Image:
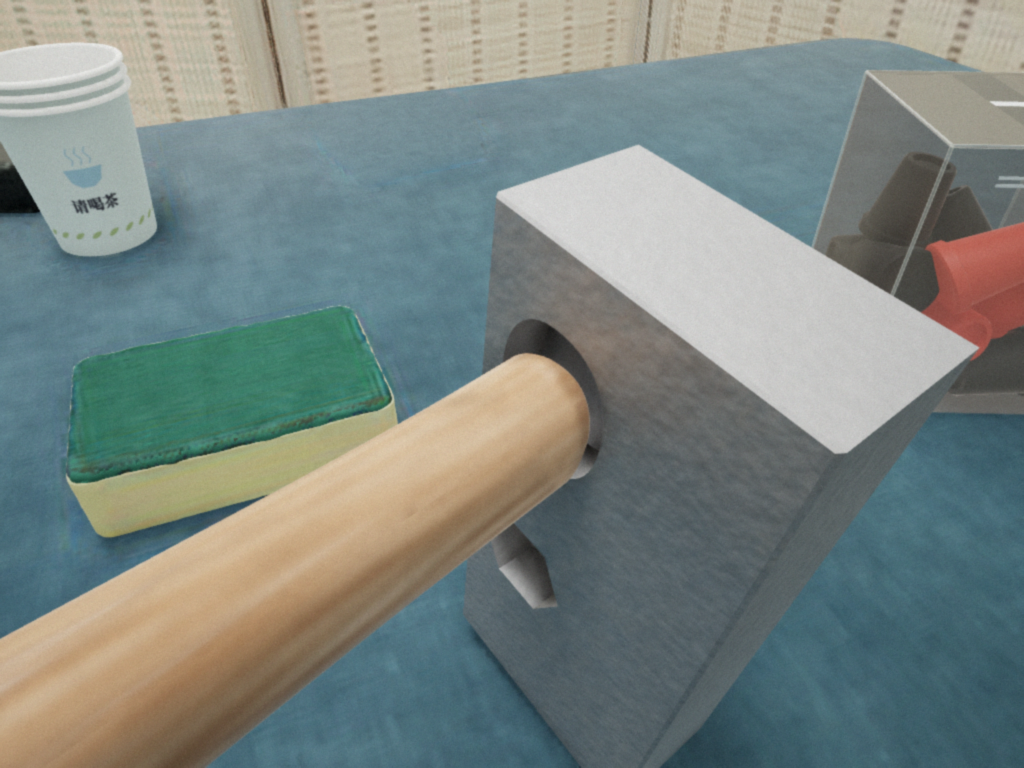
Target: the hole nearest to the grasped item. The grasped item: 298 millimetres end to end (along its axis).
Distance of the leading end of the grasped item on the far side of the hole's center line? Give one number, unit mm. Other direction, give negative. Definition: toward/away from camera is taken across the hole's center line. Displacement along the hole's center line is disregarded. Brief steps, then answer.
Leading end at (540, 420), hole at (548, 402)
Gap along the axis ≈ 4.2 mm
Pushed straight in, it lands at (558, 410)
Its miss has a component of 4.8 px toward the camera
Scale that way ≈ 2.92 px/mm
Offset = 4.8 / 2.92 = 1.6 mm
=> -1.6
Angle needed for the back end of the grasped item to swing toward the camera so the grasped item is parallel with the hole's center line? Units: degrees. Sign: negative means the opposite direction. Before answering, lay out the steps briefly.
If it were straight, the grasped item would be seen about 60° from end-on
It's seen about 44° from end-on
Its back end leans 60 - 44 = 16° toward the camera, so its leading end points away from the camera
=> -16
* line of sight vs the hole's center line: 59 deg
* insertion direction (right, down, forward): [0.78, -0.39, 0.49]
